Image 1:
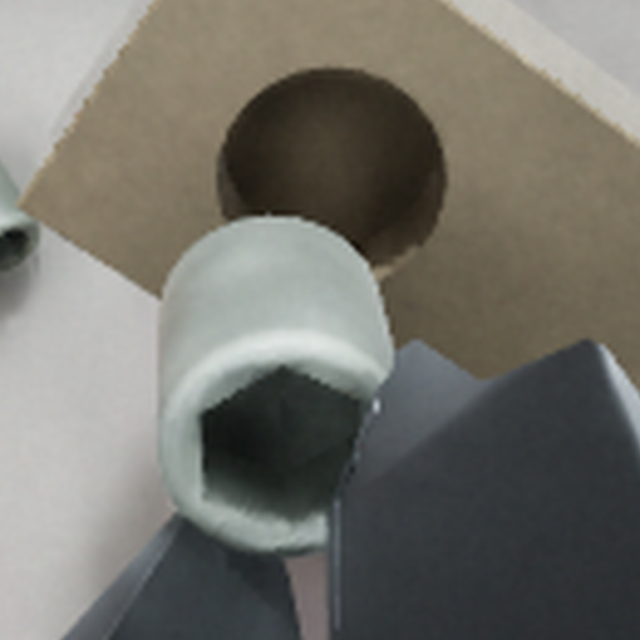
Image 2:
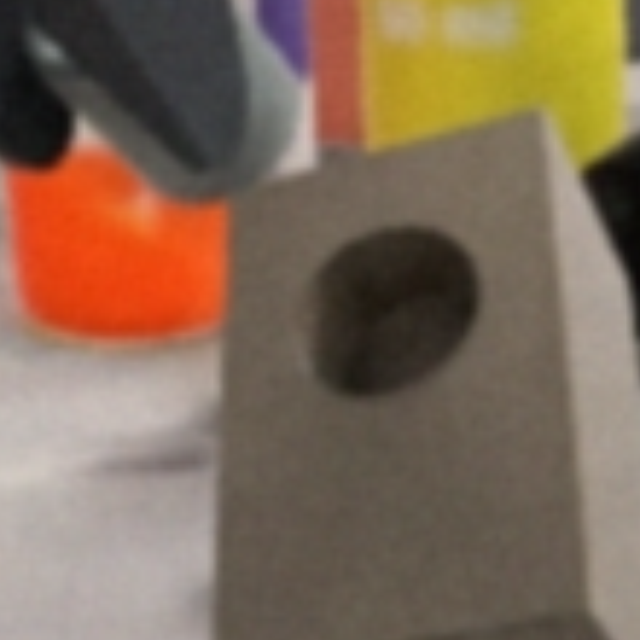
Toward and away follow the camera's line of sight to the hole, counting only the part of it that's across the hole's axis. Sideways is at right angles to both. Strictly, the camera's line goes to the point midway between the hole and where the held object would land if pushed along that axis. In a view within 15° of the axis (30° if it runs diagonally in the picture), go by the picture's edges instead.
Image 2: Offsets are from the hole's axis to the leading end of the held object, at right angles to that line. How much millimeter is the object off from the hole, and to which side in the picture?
2.6 mm to the left
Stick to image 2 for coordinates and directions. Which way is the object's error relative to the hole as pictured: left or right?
Left
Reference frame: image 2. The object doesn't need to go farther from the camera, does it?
No, it doesn't.
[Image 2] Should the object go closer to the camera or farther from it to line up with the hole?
Closer
